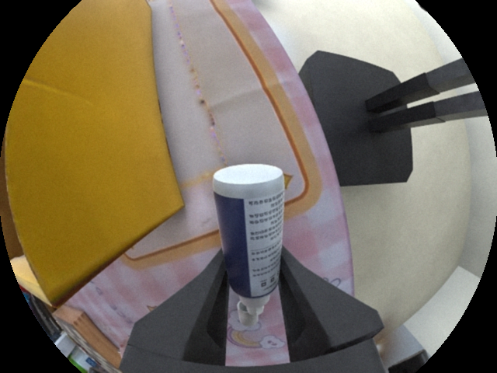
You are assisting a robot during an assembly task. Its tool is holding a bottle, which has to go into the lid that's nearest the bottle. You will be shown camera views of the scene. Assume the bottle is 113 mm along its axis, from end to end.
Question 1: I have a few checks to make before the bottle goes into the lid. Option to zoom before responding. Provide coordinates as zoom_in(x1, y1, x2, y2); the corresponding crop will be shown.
zoom_in(200, 250, 300, 350)
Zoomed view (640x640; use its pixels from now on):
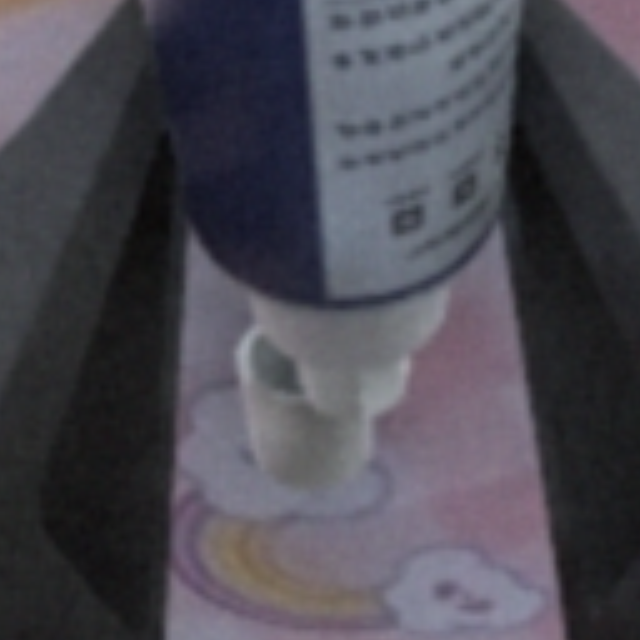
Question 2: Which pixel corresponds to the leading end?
[354, 376]
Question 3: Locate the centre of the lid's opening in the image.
[305, 354]
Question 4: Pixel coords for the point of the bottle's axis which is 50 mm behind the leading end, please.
[341, 135]
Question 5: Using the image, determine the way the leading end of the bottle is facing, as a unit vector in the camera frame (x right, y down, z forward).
[0.05, 0.93, 0.36]
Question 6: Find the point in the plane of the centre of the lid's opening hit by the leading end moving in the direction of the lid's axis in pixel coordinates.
[355, 398]
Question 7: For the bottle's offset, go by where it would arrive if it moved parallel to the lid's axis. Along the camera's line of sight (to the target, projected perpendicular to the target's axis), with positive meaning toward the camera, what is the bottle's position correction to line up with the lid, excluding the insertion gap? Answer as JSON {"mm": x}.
{"mm": -9.0}
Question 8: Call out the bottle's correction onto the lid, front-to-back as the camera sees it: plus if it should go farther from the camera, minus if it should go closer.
+9.0 mm
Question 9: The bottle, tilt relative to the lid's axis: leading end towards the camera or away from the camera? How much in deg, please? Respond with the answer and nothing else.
Away, 14 degrees
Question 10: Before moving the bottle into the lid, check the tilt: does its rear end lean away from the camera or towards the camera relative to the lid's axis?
Towards
